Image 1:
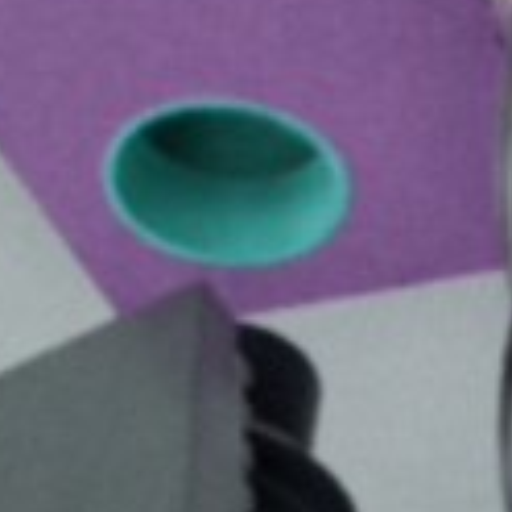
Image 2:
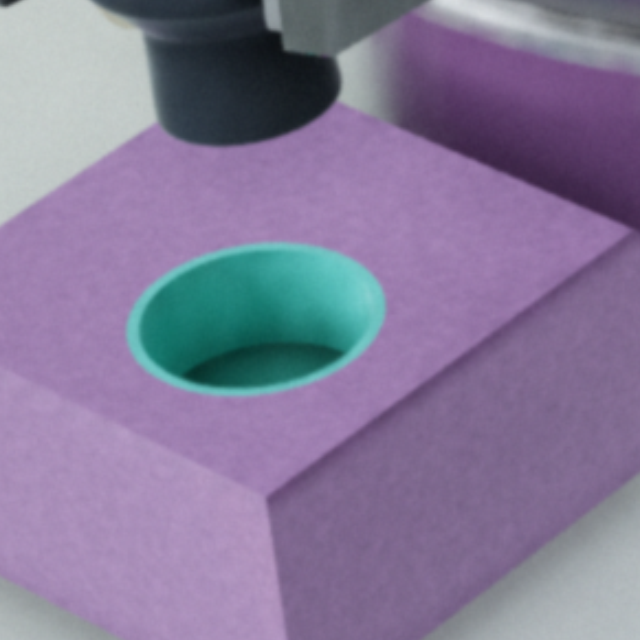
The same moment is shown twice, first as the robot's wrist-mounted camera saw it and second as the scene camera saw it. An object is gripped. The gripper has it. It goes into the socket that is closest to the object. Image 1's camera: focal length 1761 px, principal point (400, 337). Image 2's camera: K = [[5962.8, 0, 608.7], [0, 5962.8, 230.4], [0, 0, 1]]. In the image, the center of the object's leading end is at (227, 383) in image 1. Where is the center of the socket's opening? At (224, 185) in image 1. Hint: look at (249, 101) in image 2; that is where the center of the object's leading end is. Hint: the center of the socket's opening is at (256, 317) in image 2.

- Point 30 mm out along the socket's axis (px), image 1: (192, 458)
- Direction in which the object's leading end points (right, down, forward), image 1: [0.05, -0.72, 0.69]
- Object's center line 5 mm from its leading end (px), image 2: (238, 50)
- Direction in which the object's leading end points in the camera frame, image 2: [0.16, 0.86, 0.49]
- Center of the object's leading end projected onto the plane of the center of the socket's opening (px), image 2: (279, 310)
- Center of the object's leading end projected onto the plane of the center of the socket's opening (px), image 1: (248, 188)

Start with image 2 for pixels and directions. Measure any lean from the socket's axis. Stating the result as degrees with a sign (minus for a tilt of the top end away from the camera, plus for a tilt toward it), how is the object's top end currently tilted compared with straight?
-6°

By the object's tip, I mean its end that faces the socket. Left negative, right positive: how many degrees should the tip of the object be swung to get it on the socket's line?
-3°
